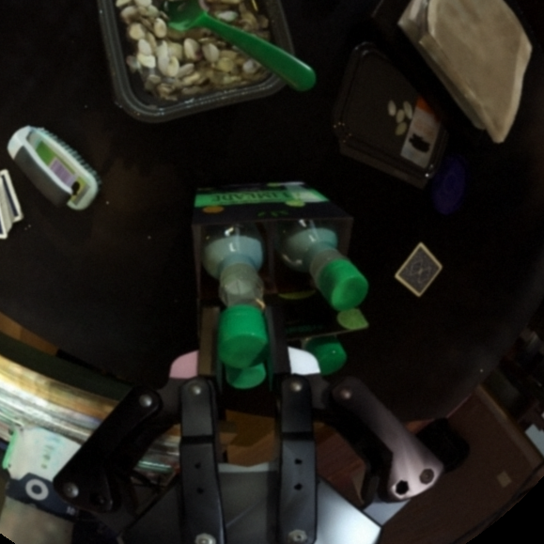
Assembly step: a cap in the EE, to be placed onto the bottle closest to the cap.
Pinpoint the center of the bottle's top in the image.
[246, 311]
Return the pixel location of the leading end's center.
[241, 323]
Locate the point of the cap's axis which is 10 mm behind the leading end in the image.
[242, 337]
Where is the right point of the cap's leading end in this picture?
[266, 320]
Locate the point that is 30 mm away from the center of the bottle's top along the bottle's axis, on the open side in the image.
[255, 351]
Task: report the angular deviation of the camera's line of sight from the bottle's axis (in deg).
39
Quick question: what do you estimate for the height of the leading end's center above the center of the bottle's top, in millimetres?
10
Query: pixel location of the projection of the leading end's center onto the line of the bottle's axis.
[249, 323]
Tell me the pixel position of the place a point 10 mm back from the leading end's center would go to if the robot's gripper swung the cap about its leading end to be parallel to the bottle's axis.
[244, 337]
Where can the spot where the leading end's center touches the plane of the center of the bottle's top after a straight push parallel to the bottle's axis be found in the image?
[239, 311]
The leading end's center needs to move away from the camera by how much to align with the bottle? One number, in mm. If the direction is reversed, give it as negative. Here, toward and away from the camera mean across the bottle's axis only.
1
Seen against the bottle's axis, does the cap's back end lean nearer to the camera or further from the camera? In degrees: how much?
0 degrees
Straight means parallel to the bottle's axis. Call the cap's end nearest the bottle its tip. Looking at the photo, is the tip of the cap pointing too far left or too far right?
It's pointing too far right.
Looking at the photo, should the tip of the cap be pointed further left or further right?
It should be pointed further left.
